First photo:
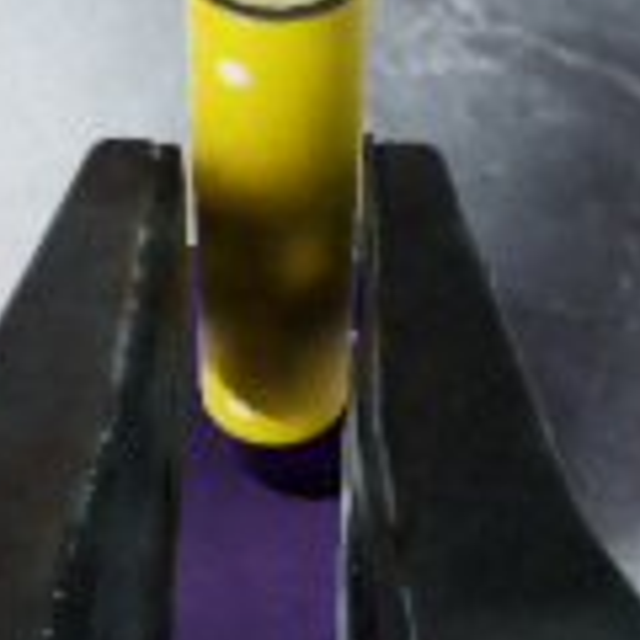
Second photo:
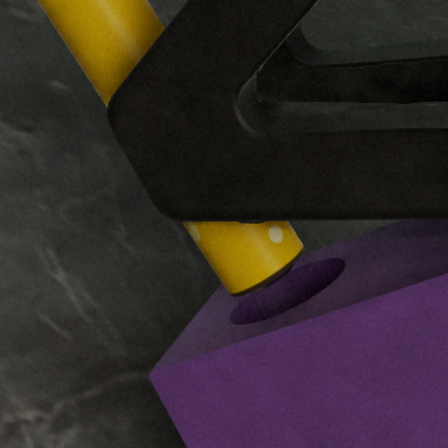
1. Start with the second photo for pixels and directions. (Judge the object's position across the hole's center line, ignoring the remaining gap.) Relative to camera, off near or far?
Near
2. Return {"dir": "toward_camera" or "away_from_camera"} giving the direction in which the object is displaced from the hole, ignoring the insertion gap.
{"dir": "toward_camera"}
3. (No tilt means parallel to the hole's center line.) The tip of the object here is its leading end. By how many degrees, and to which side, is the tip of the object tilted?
6° to the right
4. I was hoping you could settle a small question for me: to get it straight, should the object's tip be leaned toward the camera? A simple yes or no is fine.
No
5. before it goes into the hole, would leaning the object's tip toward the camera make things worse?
yes
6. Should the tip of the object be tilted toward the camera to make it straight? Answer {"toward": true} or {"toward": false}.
{"toward": false}
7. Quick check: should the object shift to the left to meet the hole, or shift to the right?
It should shift to the right.
